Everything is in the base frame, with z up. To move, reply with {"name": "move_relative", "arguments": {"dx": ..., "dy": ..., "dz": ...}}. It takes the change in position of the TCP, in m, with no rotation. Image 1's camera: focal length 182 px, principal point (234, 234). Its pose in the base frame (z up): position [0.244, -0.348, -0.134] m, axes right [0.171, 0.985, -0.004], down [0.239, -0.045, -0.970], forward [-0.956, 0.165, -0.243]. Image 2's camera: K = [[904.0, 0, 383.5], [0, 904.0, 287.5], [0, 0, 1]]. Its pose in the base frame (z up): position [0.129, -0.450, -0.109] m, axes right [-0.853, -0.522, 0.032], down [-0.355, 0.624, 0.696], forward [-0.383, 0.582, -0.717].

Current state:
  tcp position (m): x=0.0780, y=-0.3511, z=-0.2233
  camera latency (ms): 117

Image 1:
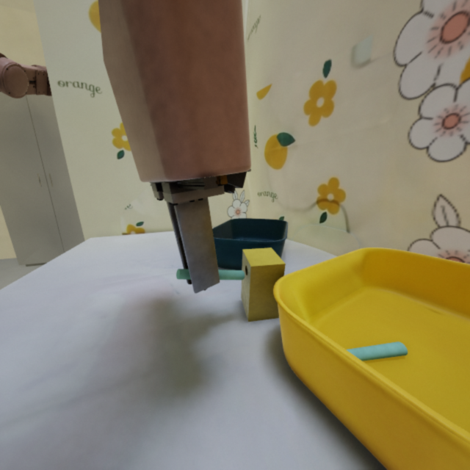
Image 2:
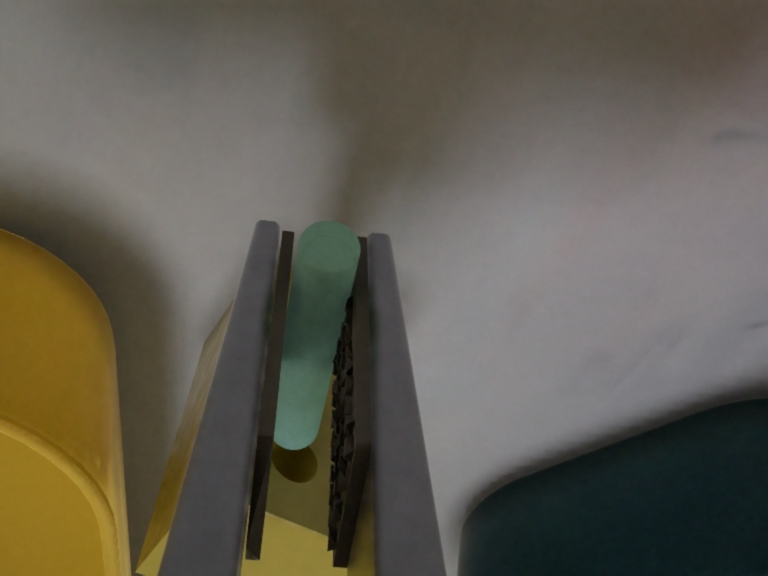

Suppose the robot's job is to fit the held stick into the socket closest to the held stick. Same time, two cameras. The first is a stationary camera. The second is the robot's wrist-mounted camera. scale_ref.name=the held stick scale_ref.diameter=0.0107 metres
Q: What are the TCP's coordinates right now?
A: x=0.0780, y=-0.3511, z=-0.2233

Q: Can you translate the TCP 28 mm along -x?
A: {"name": "move_relative", "arguments": {"dx": -0.0280, "dy": 0.0000, "dz": 0.0000}}

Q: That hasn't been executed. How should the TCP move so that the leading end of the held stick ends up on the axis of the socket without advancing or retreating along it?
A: {"name": "move_relative", "arguments": {"dx": -0.0034, "dy": 0.0000, "dz": 0.0037}}
